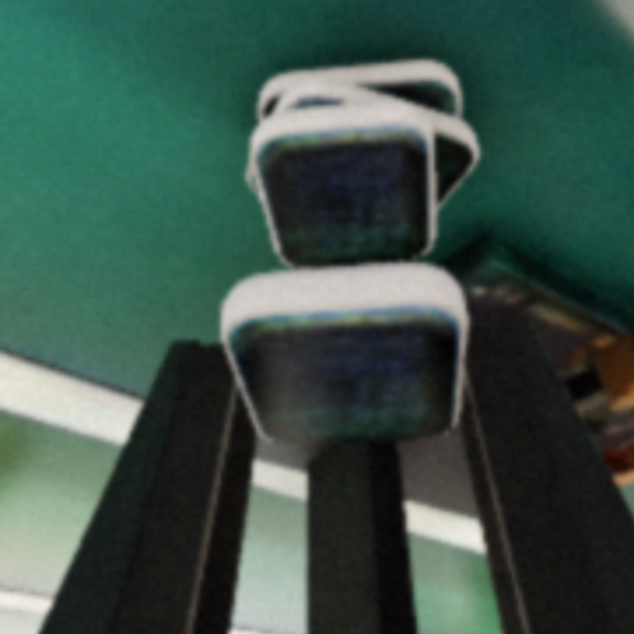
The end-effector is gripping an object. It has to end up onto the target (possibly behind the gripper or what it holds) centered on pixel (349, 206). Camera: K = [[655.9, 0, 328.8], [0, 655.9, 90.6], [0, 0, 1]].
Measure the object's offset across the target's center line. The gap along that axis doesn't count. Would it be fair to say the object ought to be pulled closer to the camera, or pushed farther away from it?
pushed
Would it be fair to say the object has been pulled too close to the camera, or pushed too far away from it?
pulled
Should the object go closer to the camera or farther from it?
Farther
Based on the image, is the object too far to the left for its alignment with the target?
Yes
